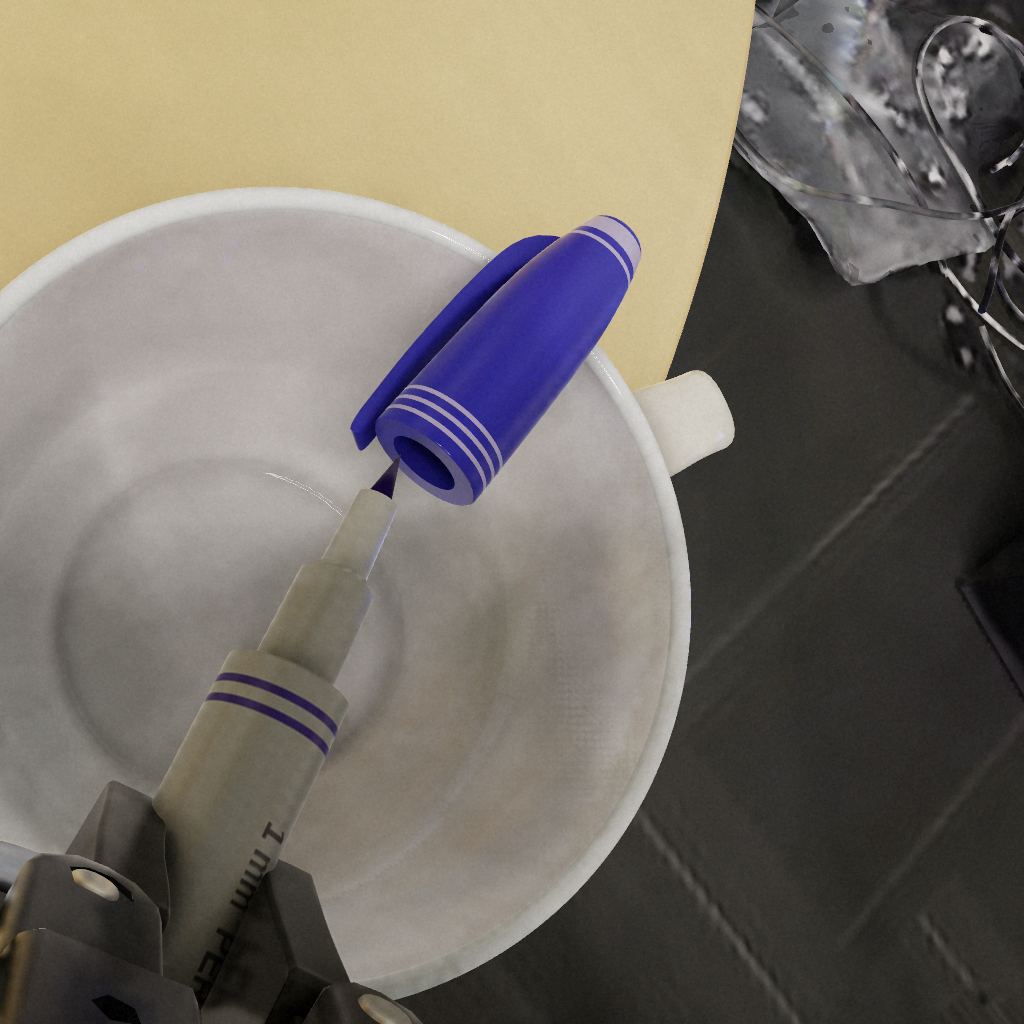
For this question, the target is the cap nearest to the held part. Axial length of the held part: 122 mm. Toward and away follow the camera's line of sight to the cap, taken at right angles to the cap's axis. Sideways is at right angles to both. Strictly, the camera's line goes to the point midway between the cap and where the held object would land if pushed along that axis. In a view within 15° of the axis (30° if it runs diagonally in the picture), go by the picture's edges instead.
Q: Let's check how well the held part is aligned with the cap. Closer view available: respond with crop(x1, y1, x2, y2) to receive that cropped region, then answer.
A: crop(200, 300, 550, 650)
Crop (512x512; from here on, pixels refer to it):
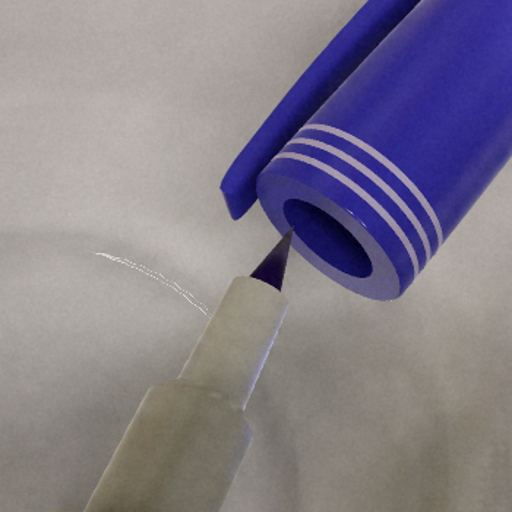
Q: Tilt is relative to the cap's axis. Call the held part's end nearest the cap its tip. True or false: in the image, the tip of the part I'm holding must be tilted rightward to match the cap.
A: True
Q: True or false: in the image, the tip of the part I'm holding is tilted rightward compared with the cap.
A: False
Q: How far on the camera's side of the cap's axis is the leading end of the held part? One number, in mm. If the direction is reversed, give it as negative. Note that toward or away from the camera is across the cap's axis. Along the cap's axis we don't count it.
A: 8.9
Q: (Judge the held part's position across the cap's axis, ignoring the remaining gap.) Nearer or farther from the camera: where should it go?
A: farther
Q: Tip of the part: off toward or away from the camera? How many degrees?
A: Away, 8.4°
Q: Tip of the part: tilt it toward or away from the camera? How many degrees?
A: Toward, 8.4°
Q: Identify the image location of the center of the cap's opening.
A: [327, 238]
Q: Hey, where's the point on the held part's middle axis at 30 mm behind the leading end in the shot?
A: [155, 507]
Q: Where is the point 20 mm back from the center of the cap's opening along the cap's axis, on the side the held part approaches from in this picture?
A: [197, 391]
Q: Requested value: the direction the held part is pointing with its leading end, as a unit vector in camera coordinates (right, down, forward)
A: [0.35, -0.82, 0.46]
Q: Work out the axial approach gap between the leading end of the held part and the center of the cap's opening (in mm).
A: 4.3 mm
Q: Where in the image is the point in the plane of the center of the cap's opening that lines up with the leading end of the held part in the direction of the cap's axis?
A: [323, 190]
